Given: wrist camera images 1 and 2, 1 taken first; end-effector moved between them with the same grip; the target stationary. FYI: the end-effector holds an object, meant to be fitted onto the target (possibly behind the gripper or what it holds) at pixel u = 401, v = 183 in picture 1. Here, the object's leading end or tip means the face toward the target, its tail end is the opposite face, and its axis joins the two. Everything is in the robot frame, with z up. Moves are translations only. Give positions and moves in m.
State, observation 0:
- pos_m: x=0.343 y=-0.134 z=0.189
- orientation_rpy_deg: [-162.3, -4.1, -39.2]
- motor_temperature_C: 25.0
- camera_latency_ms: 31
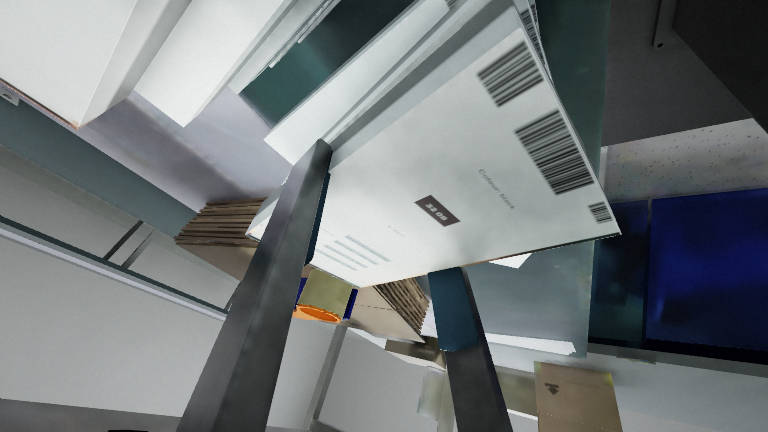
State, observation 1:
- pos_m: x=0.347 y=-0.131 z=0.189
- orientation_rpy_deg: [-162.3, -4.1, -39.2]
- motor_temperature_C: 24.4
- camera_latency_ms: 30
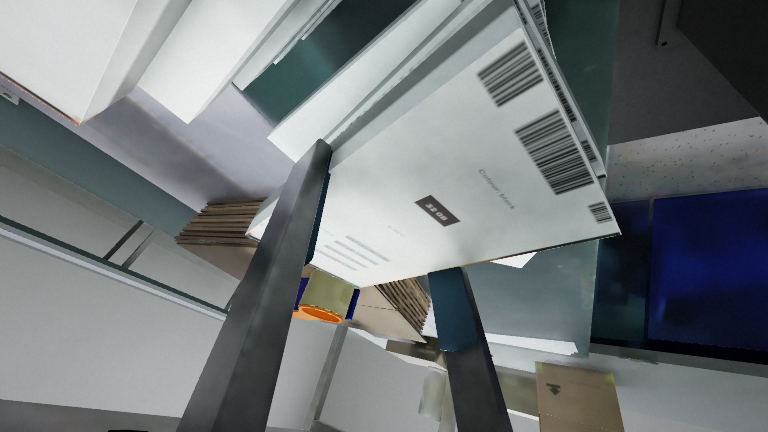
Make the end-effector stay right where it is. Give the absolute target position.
x=0.347 y=-0.131 z=0.189

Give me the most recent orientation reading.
[-162.3, -4.1, -39.2]
